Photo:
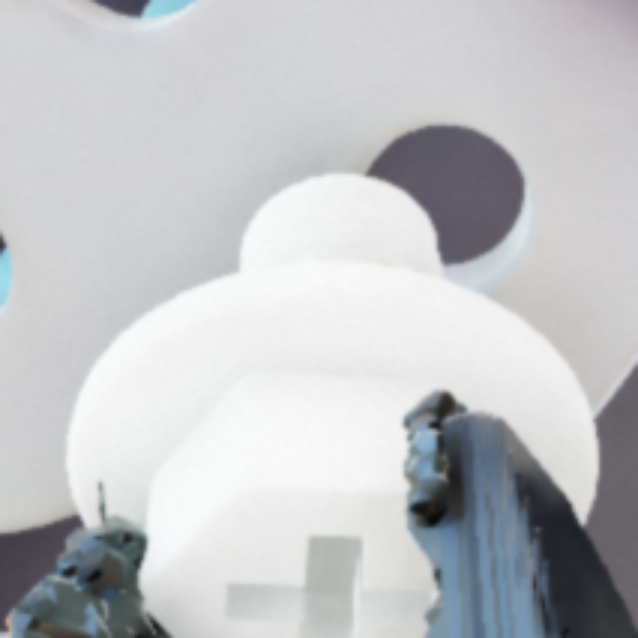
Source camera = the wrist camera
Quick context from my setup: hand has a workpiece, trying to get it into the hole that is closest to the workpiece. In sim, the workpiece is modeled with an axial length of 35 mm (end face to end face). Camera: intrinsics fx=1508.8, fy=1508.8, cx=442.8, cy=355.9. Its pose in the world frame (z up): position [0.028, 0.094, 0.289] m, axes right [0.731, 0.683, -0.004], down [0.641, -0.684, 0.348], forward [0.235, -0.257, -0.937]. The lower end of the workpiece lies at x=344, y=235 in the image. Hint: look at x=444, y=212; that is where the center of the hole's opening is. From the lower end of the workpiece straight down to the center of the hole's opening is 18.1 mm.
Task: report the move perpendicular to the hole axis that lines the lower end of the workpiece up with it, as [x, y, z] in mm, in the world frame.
[7.6, 3.0, 0.0]

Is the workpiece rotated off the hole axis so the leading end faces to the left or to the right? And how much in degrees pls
2° left

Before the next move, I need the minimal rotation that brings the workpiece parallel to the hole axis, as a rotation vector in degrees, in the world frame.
[-15, -17, 0]

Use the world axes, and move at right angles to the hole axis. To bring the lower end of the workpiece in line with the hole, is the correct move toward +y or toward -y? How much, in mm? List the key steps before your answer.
Move to the right ≈ 7.6 mm, along [0.73, 0.68, 0.00]
Move toward the bottom of the picture ≈ 3.0 mm, along [0.68, -0.73, 0.00]
y: 7.6 × 0.68 + 3.0 × -0.73 = 3.0 mm
=> 3.0 mm +y

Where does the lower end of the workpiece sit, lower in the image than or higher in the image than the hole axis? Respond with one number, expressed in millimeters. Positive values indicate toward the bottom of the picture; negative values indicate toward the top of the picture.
-3.0

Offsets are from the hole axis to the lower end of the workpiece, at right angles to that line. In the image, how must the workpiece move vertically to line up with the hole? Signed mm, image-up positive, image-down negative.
-3.0 mm

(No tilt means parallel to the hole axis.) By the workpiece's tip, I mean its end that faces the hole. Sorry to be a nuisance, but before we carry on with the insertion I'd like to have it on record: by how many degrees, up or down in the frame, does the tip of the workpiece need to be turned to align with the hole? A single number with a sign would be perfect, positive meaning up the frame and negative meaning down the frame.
-22°

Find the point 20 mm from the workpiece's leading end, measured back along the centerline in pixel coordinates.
x=339, y=420

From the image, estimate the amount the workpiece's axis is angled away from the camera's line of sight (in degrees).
38

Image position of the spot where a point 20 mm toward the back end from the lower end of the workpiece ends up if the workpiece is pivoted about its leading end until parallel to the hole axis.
x=324, y=321

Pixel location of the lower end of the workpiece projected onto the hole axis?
x=443, y=273

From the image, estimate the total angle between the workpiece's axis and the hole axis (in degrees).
22
